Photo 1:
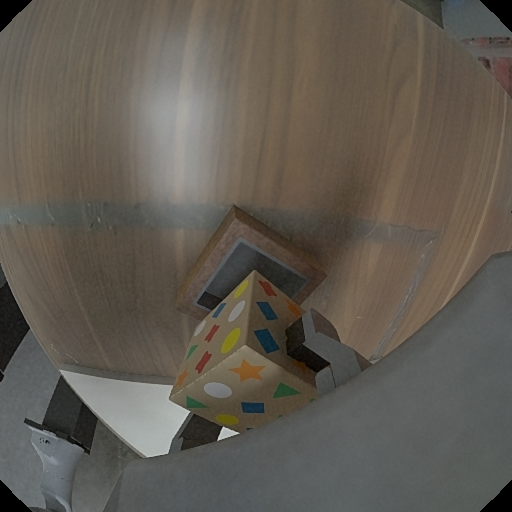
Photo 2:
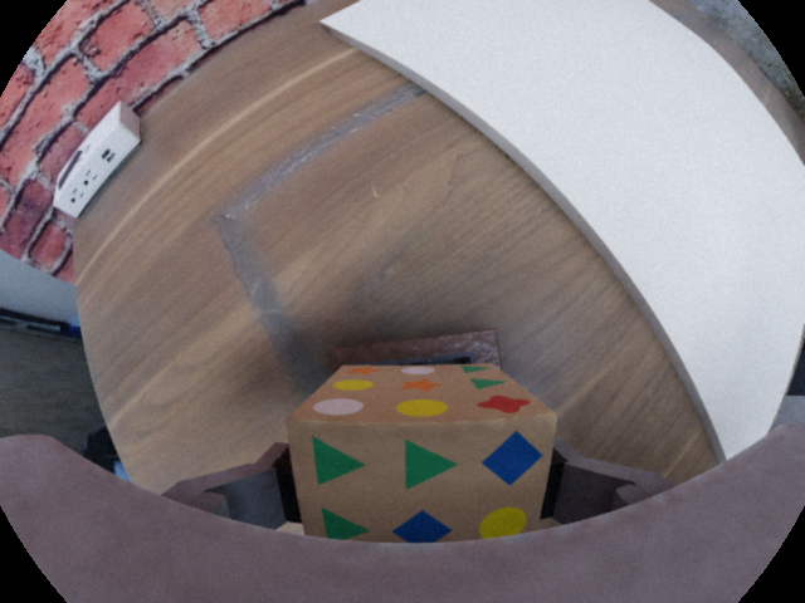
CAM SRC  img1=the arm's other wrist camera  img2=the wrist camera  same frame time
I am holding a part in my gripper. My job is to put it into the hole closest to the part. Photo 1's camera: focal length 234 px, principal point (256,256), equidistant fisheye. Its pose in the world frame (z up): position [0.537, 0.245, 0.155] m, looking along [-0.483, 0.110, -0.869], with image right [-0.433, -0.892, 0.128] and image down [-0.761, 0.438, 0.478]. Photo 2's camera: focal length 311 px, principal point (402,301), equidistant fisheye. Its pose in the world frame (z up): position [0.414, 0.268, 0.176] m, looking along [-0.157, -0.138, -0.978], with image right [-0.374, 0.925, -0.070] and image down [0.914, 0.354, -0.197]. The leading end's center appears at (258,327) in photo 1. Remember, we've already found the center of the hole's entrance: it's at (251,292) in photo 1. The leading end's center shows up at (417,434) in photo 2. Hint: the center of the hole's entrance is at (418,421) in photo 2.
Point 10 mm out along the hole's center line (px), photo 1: (253,301)
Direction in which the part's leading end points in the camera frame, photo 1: [0.05, -0.39, 0.92]
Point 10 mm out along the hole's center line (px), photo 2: (417,425)
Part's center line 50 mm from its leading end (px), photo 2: (421,520)
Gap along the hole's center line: 32 mm
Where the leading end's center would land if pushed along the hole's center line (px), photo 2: (419,419)
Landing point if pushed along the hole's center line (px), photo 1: (252,293)

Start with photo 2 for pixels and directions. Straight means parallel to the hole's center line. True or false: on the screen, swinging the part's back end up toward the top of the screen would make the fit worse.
False

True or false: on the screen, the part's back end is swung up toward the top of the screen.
False

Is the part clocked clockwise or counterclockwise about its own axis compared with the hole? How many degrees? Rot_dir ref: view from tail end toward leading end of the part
Clockwise, 6°

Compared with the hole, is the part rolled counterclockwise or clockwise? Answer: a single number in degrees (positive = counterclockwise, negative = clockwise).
-6

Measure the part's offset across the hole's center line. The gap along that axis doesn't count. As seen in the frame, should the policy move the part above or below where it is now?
Below

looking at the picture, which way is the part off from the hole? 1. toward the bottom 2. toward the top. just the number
2

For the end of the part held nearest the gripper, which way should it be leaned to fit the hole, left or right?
left

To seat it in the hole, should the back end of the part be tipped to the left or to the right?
left

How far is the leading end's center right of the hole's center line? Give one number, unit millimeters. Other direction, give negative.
1
